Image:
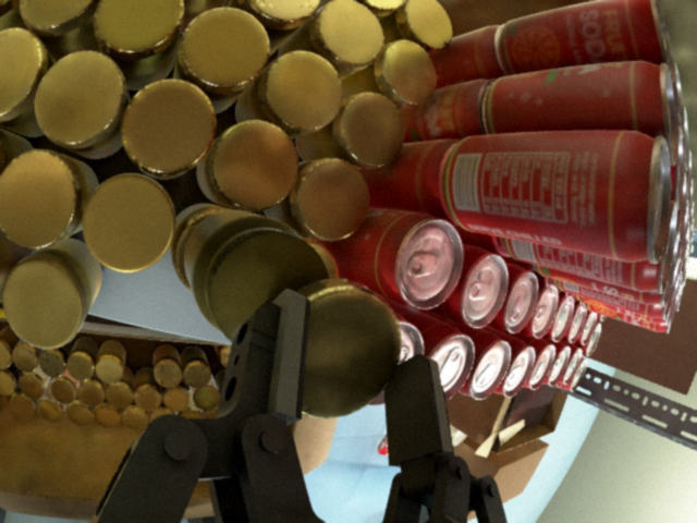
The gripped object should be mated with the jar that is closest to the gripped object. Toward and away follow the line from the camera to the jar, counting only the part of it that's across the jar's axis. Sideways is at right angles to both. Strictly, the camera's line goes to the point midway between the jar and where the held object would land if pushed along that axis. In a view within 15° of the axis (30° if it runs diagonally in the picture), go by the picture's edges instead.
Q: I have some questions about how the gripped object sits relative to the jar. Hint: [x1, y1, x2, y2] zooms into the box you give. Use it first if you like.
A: [130, 180, 460, 510]
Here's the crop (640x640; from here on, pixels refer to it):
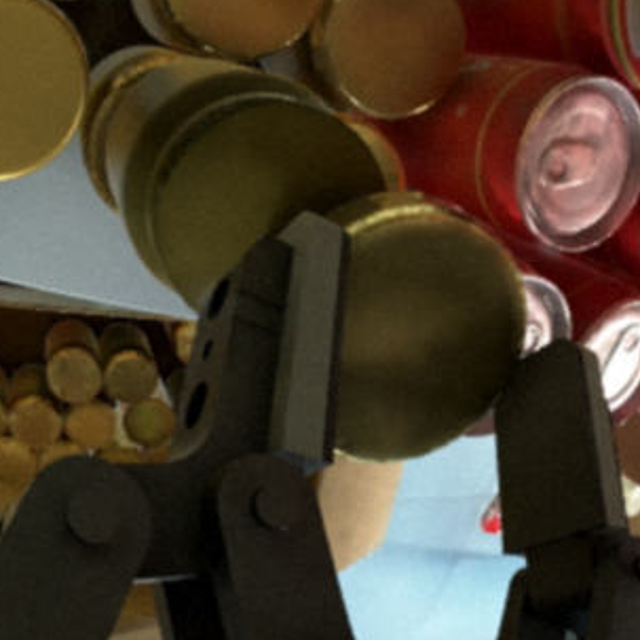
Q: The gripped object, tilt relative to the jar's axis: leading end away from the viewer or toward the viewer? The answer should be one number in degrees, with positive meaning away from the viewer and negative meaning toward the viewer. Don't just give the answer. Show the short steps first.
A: If it were straight, the gripped object would be seen about 38° from end-on
It's seen about 31° from end-on
Its rear end leans 38 - 31 = 7° toward the viewer, so its leading end points away from the viewer
Answer: 7
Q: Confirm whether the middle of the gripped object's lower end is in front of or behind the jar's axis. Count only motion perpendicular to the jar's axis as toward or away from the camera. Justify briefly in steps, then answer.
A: Leading end at (389, 324), jar at (279, 225)
Gap along the axis ≈ 7.0 mm
Pushed straight on, it lands at (372, 310)
Its miss has a component of 125.3 px away from the viewer
Scale that way ≈ 4.64 px/mm
Offset = 125.3 / 4.64 = 27.0 mm
Answer: behind
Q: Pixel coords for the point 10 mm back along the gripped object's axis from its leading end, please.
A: (411, 344)
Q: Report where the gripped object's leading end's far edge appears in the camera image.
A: (470, 390)
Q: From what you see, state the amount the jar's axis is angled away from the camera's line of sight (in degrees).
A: 25°
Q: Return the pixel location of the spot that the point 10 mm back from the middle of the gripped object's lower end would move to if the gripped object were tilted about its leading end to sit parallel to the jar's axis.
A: (416, 346)
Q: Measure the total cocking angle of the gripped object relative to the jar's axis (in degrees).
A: 6°
